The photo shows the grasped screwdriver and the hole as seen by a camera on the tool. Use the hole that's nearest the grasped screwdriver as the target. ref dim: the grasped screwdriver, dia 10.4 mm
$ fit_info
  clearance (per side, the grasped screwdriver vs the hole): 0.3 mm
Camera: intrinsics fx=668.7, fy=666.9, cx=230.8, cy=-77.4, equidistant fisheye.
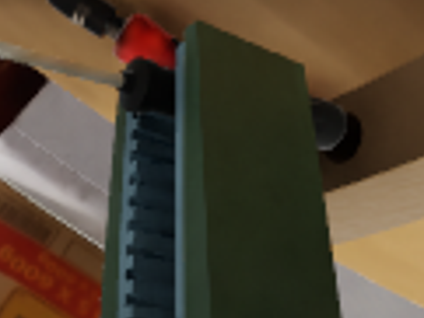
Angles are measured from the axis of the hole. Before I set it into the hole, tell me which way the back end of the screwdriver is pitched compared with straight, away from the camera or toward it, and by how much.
Toward the camera by 3°

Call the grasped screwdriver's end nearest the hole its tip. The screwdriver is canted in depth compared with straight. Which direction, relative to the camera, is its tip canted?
Away from the camera

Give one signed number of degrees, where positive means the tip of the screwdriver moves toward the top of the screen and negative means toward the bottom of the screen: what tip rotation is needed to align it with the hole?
-5

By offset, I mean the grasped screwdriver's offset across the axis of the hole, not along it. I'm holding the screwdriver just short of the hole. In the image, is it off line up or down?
up

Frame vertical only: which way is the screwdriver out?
Toward the top

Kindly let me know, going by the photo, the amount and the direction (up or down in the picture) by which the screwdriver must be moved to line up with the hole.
Down, 2 mm
